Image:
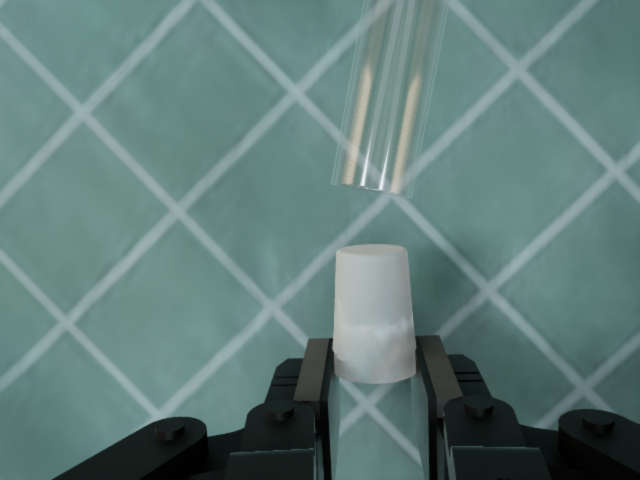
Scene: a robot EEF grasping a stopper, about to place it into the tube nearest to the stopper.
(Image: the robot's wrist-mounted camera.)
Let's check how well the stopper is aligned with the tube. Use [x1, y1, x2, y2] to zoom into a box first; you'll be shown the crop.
[240, 160, 500, 420]
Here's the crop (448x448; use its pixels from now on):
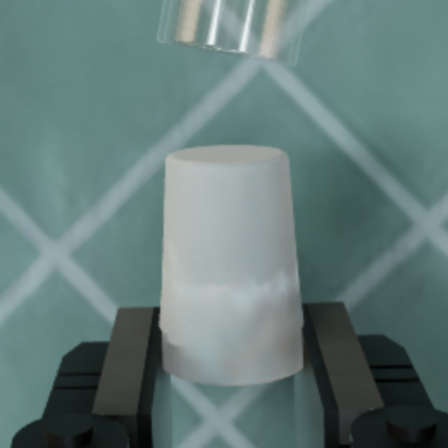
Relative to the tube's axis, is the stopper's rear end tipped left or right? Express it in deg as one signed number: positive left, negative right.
-12
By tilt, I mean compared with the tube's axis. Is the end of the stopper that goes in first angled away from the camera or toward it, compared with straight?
toward
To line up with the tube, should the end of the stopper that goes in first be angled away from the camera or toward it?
away
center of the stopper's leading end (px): (226, 152)
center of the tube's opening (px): (225, 53)
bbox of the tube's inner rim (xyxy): [162, 42, 290, 64]
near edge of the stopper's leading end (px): (226, 162)
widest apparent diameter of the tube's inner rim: 130 px
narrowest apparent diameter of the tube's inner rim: 2 px
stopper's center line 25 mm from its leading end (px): (231, 339)
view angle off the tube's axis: 90°
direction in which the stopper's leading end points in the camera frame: [-0.04, -0.99, -0.13]
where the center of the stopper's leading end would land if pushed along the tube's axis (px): (244, 56)
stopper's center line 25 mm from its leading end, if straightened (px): (191, 338)
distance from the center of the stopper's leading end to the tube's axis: 12.7 mm
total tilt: 13°
